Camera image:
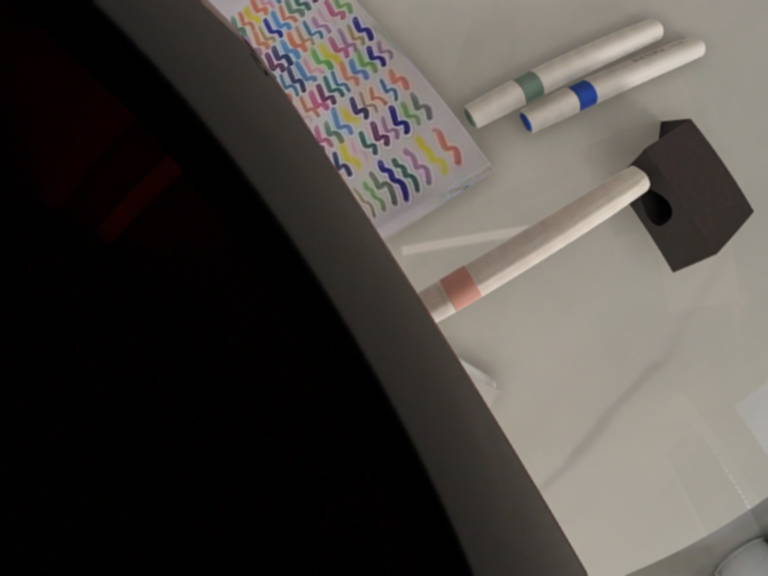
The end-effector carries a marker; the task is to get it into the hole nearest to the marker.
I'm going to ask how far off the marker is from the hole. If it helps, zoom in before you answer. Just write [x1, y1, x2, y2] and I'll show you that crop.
[560, 20, 760, 220]
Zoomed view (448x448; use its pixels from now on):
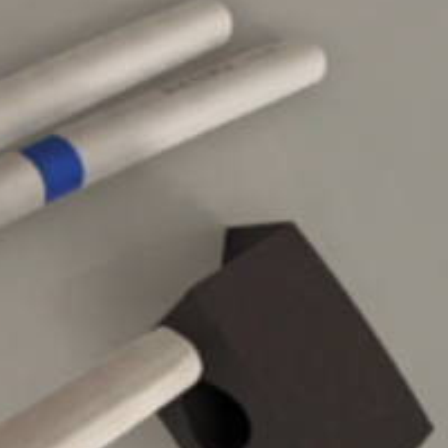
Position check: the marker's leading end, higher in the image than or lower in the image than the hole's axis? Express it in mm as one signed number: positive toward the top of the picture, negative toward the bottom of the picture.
+14.1
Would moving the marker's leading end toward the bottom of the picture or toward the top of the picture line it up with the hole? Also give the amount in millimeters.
down, 14.1 mm
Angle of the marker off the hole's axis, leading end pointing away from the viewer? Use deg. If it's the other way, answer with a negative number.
-11
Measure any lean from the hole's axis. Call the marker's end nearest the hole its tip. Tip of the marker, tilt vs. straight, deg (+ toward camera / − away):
11°
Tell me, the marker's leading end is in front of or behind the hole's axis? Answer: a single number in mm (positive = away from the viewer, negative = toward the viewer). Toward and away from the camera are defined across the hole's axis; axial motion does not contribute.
-14.6
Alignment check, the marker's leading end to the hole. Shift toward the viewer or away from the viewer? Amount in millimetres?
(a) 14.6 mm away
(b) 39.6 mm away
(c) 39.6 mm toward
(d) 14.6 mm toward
a
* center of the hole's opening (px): (215, 420)
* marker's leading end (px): (181, 354)
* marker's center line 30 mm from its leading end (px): (65, 428)
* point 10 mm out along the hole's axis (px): (187, 441)
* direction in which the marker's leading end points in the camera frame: [0.85, -0.50, -0.16]
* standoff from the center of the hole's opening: 10.9 mm
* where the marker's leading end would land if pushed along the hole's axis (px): (212, 333)
